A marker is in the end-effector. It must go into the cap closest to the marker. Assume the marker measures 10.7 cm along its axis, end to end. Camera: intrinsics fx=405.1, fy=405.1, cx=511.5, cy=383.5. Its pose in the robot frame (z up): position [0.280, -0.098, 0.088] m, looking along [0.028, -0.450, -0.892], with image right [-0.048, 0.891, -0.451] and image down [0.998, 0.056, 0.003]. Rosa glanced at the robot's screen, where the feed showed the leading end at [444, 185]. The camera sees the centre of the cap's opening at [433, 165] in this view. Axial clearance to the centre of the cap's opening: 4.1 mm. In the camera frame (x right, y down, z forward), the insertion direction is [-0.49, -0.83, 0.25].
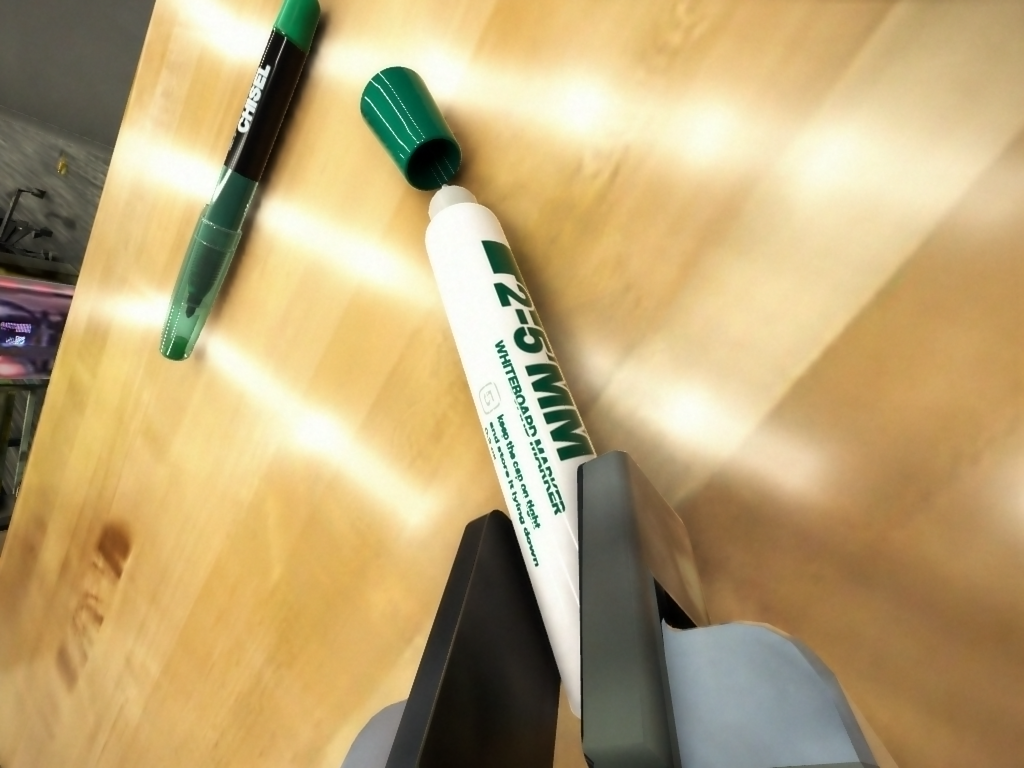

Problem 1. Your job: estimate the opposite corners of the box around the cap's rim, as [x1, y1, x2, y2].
[407, 138, 459, 189]
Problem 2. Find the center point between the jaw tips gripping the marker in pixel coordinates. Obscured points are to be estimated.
[572, 523]
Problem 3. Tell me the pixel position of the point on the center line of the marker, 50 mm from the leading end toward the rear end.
[508, 360]
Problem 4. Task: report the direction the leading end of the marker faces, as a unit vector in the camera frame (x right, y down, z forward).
[-0.31, -0.87, 0.37]
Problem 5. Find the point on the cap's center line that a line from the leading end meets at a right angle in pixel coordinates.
[441, 177]
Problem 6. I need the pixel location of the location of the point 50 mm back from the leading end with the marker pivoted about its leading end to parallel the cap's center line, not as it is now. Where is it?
[550, 352]
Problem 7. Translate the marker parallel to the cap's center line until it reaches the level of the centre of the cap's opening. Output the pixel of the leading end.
[437, 173]
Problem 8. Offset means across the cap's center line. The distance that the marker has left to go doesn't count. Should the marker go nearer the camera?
Yes
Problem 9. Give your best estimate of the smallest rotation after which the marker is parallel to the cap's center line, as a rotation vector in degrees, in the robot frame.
[-7, 9, 6]
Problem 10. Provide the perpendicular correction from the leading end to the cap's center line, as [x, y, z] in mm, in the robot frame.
[-0.7, 1.0, 2.6]
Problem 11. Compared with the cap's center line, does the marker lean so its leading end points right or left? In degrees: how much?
Right, 9 degrees
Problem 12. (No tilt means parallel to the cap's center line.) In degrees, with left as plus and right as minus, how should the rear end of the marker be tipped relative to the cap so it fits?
-9°
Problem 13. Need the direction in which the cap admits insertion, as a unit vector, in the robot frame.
[-0.80, -0.60, 0.00]
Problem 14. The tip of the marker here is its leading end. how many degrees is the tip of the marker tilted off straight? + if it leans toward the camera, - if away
-9°
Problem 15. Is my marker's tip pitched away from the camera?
Yes.
